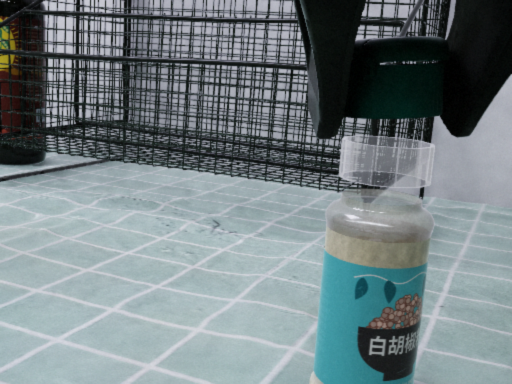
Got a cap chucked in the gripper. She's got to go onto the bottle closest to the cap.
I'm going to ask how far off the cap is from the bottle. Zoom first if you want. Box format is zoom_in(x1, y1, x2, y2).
zoom_in(320, 30, 470, 180)
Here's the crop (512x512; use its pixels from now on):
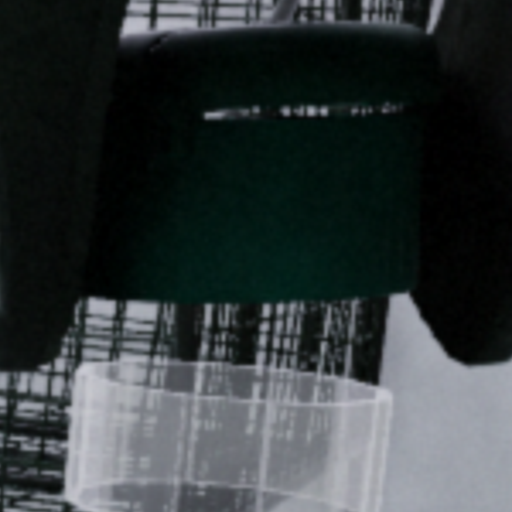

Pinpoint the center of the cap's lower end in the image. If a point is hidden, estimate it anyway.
(240, 290)

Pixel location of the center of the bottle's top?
(231, 380)

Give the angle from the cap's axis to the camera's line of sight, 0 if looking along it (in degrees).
86 degrees

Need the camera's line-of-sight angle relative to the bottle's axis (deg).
84 degrees

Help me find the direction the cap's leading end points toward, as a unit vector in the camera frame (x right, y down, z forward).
[0.03, 0.98, 0.19]

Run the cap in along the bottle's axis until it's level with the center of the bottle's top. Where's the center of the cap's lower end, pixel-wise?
(231, 380)

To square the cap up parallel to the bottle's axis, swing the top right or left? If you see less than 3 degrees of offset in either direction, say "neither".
Right

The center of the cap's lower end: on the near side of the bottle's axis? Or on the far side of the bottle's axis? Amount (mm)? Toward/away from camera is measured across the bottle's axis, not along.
Unclear from this view: somewhere between 5.0 mm to the near side and 8.0 mm to the far side. A closer look or another angle would help.

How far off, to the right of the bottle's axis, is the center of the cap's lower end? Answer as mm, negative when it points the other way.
0.0
